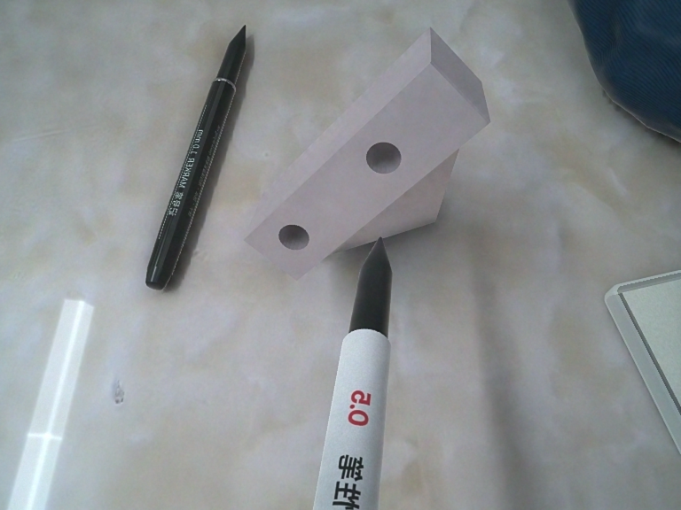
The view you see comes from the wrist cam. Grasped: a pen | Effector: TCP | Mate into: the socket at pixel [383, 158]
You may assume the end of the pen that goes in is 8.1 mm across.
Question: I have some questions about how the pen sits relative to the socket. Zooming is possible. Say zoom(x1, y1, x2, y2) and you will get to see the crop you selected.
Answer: zoom(210, 60, 470, 320)
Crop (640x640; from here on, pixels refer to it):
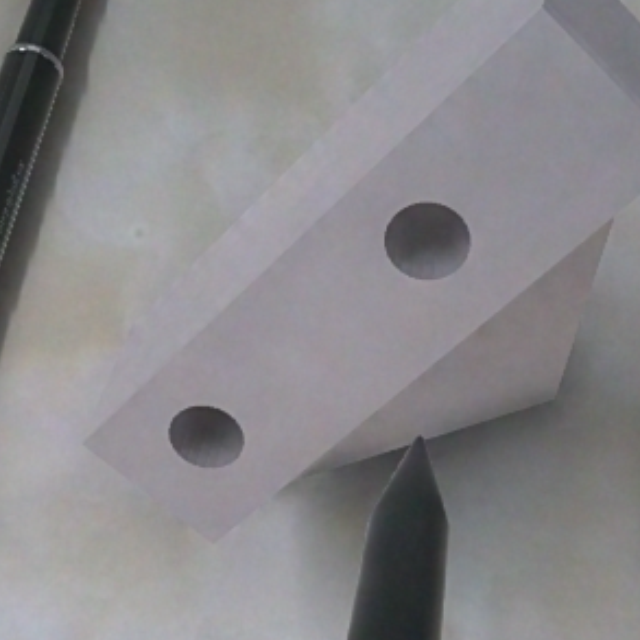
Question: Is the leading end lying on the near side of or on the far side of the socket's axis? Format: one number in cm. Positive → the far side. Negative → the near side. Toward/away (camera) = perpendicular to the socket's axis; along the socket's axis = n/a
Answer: 1.78
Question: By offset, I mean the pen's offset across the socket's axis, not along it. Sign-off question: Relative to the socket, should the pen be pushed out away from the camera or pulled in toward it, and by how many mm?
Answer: In toward the camera, 17.8 mm
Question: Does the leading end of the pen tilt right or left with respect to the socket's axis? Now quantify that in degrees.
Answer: 0.7° right
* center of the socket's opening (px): (427, 241)
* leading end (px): (420, 435)
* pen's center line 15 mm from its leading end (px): (409, 522)
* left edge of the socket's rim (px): (384, 237)
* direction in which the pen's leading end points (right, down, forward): [0.13, -0.59, 0.80]
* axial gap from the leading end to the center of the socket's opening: 0.96 cm
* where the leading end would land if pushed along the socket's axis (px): (425, 386)
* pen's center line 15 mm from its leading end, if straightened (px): (410, 523)
